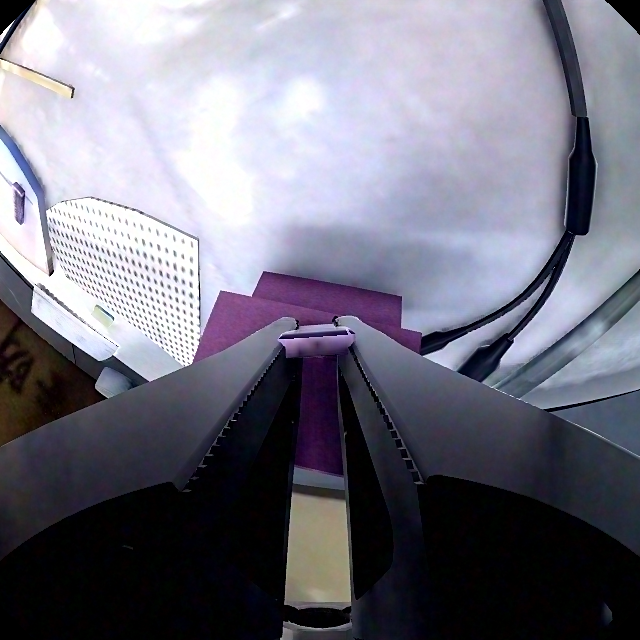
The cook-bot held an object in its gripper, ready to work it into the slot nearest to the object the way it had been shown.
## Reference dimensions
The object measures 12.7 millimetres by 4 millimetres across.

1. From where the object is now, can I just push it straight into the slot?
Not yet. Tilt the object's rear end 25.4° away from the camera, pivoting on its leading end. Roll it 17.1° clockwise, as seen from its rear end. Move the object 3.7 mm towards the camera. Then push it straight in.
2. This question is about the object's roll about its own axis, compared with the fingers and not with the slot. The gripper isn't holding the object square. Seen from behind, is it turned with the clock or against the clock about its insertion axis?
It's turned against the clock.
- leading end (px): (319, 331)
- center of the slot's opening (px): (319, 348)
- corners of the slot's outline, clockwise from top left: (298, 333), (346, 344), (342, 362), (293, 351)
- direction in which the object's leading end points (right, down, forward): [0.01, -0.01, 1.00]
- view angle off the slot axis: 19.2°
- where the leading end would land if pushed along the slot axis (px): (319, 336)
